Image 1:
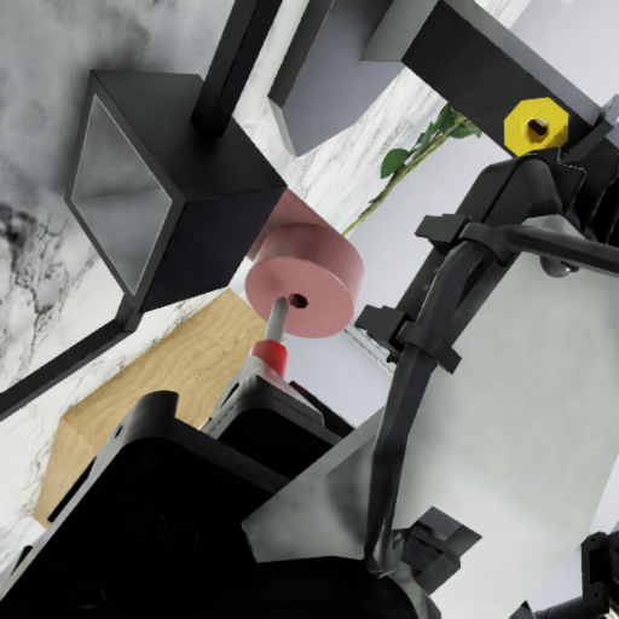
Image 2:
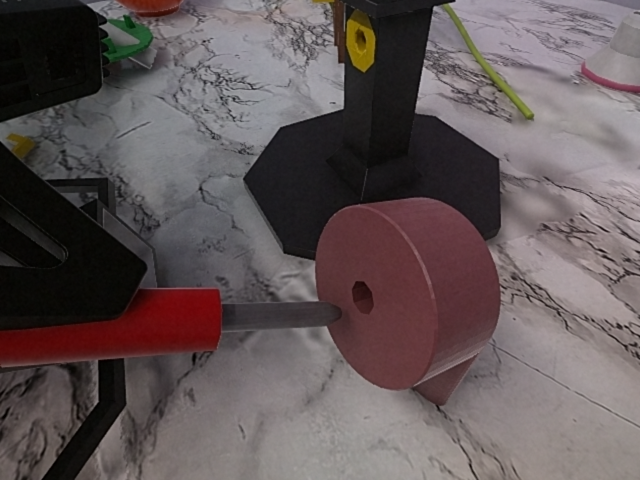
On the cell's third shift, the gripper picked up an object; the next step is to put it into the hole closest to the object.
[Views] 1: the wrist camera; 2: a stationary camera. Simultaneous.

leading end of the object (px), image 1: (282, 299)
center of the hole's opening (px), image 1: (297, 301)
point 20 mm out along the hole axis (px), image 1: (284, 332)
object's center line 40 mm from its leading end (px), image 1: (268, 360)
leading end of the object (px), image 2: (340, 312)
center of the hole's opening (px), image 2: (362, 297)
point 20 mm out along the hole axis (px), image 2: (302, 315)
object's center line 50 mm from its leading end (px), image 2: (157, 320)
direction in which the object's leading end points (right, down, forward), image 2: [0.90, 0.05, 0.43]
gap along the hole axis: 4.6 mm
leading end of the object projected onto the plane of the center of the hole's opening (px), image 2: (352, 309)
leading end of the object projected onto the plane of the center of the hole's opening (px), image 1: (285, 292)
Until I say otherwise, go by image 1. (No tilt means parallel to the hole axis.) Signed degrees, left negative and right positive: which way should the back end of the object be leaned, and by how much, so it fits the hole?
-7°
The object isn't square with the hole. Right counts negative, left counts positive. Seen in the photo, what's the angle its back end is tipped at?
-7°
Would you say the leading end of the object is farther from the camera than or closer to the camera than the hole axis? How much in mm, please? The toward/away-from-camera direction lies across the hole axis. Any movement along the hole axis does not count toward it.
closer, 2.5 mm
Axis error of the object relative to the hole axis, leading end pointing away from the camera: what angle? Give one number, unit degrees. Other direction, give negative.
11
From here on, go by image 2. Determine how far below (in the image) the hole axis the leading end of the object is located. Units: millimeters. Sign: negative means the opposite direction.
2.4
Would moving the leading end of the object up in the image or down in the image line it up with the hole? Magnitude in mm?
up, 2.4 mm
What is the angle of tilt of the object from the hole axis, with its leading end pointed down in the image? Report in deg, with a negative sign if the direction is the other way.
13
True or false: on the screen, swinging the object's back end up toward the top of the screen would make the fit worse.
True
